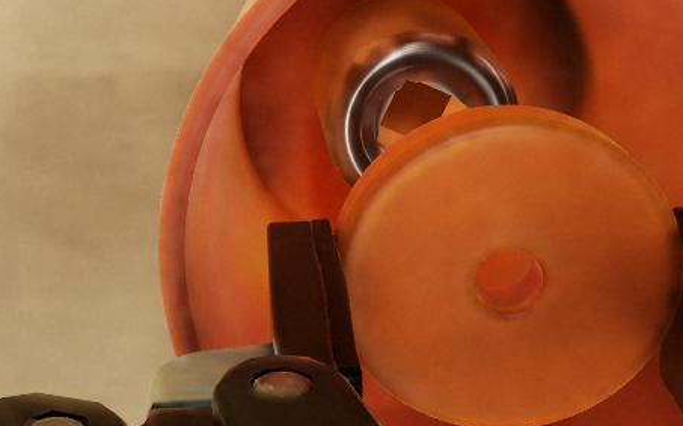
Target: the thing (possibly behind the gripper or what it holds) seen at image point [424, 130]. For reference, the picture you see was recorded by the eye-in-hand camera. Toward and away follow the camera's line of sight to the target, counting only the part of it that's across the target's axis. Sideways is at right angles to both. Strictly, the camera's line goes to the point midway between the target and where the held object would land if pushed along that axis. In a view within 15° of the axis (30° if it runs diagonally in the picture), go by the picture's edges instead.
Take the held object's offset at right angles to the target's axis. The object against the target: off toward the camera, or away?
away

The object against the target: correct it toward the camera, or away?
toward the camera

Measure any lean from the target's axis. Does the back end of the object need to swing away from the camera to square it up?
No

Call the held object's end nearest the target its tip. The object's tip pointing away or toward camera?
toward
